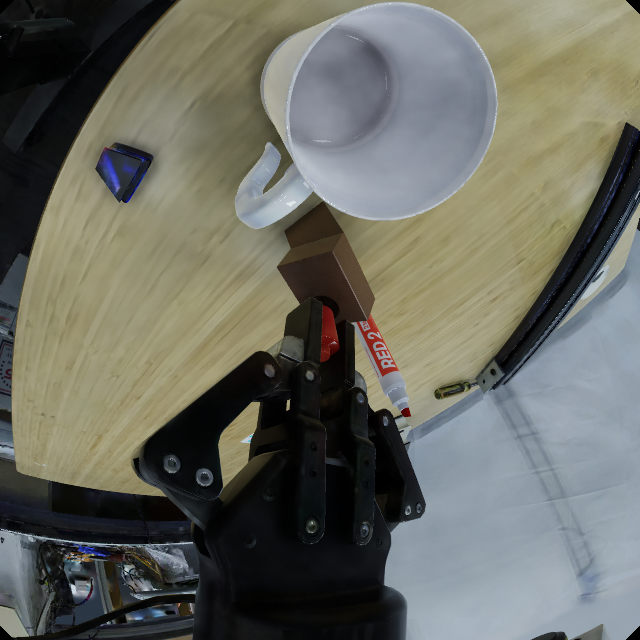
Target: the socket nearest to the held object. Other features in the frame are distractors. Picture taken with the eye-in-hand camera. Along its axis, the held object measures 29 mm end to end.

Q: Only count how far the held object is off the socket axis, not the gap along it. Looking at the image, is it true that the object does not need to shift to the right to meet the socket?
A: No
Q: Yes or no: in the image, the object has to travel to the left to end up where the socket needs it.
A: No
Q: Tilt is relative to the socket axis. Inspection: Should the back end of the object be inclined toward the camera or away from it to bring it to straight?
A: The back end should be inclined 8° away from the camera.
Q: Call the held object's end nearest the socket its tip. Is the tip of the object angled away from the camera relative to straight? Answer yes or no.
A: yes
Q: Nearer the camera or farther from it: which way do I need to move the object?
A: Farther from it.
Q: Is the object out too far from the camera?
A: No
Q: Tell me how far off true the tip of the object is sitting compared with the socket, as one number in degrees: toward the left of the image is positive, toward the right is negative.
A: 20°
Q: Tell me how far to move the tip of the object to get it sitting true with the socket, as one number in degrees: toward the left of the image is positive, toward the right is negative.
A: -20°
